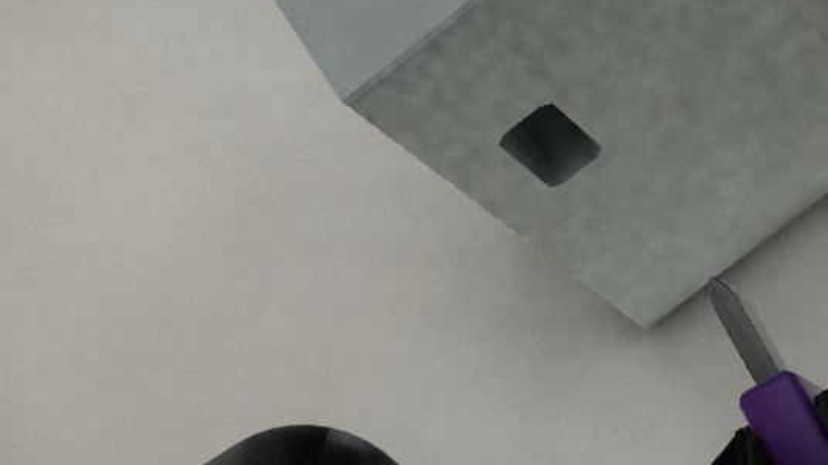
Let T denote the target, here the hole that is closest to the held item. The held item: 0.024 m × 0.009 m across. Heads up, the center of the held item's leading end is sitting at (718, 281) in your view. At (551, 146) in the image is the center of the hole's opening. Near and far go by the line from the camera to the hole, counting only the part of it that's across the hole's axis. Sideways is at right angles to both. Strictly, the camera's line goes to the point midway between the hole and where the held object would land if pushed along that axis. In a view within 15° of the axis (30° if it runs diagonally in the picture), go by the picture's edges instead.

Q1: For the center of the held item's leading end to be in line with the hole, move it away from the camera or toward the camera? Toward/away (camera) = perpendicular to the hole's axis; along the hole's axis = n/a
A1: Away
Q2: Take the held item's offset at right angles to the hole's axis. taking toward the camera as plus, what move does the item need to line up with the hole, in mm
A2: -1.5 mm
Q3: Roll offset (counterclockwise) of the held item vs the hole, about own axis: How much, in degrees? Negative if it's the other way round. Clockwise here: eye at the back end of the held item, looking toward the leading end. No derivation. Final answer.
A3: 1
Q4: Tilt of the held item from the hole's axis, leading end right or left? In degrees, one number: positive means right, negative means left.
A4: 6
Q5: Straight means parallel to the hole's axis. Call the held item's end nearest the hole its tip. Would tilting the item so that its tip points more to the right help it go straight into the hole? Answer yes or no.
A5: no
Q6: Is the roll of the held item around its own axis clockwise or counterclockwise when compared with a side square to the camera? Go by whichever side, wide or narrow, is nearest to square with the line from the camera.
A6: Counterclockwise
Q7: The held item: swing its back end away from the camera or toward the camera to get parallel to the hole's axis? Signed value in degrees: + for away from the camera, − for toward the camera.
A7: -6
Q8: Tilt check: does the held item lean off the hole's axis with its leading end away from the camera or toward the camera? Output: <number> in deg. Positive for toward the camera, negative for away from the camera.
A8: 6
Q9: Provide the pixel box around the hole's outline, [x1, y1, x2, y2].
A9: [494, 99, 605, 190]
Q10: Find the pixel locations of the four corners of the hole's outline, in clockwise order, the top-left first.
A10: (494, 141), (548, 99), (605, 150), (553, 190)
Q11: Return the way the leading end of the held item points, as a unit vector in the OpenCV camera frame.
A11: [-0.41, -0.82, 0.39]
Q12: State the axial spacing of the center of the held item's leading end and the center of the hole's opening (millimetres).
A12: 32.8 mm
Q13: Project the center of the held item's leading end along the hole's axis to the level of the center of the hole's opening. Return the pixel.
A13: (594, 110)
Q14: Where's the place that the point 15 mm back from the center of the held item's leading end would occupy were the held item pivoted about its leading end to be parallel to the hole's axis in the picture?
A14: (778, 364)
